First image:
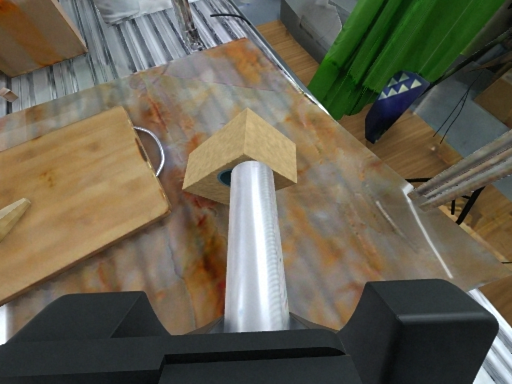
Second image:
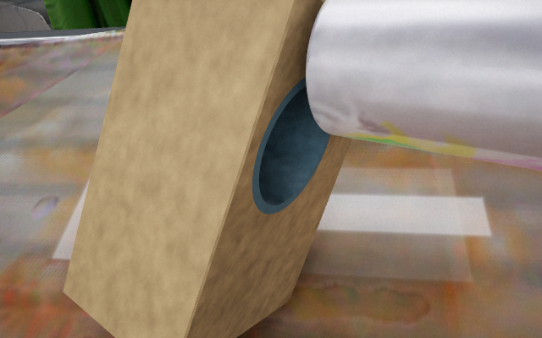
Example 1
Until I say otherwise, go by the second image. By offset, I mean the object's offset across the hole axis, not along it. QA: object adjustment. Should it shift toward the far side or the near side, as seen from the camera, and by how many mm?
Far side, 8 mm
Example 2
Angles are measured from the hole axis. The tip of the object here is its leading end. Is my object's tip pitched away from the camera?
Yes.
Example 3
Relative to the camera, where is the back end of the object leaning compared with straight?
Toward the camera
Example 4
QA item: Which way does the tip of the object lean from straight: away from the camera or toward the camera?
The tip leans 6° away from the camera.
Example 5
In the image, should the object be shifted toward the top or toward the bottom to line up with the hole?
Toward the bottom
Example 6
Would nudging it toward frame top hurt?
Yes
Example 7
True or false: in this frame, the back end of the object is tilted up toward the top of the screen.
True
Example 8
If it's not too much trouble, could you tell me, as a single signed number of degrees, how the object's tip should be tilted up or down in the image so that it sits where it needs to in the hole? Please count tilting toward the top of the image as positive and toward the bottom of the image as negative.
+11°
